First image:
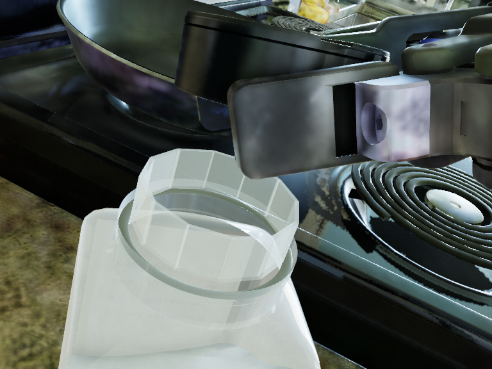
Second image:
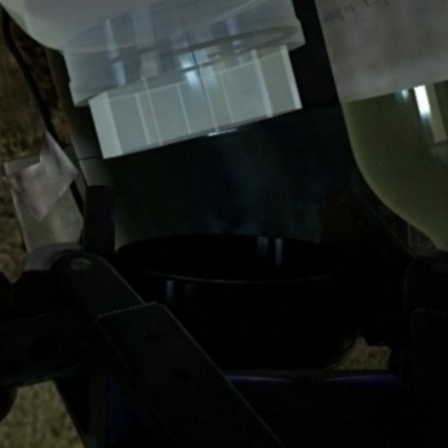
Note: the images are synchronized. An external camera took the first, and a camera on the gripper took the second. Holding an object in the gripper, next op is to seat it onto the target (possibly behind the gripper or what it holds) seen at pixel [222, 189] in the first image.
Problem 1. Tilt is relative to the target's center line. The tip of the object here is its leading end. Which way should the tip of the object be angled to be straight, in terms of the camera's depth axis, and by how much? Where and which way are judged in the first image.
Away from the camera, 13.1°
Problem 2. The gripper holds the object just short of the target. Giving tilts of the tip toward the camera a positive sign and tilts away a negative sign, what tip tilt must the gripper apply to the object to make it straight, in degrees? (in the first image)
-13.1°
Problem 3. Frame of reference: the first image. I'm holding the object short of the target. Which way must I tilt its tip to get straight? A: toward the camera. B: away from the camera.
B
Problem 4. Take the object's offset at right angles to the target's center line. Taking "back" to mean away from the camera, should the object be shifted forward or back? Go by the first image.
forward
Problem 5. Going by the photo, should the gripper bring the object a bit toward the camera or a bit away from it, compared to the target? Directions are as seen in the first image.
A bit toward the camera, 3.6 mm.
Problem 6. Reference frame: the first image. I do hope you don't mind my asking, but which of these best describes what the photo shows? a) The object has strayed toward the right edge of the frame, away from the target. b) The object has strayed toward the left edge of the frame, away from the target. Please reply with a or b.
a
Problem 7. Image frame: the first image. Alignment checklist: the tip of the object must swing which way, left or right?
left
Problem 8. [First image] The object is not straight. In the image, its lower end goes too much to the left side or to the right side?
right
